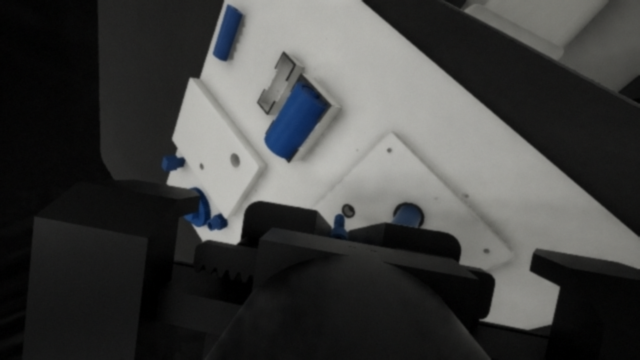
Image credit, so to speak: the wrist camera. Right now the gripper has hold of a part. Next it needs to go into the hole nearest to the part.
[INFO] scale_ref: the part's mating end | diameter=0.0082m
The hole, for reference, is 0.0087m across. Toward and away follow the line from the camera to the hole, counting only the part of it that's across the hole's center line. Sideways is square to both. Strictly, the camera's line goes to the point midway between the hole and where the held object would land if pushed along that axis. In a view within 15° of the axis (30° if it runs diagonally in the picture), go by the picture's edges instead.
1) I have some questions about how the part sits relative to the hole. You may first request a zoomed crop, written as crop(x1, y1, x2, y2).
crop(280, 170, 380, 270)
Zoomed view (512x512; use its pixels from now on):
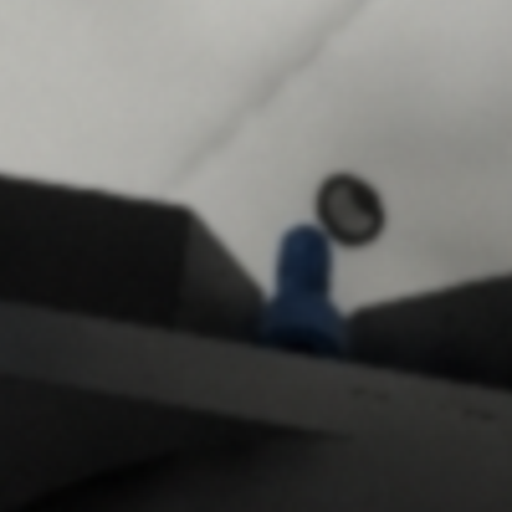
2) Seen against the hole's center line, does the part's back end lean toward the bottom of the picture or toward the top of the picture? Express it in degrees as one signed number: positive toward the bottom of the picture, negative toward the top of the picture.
24
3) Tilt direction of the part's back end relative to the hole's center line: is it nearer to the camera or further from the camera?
Nearer
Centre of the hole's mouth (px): (349, 210)
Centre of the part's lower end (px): (305, 247)
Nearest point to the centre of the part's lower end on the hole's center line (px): (301, 247)
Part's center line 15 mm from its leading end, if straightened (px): (258, 283)
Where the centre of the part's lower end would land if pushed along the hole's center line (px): (352, 210)
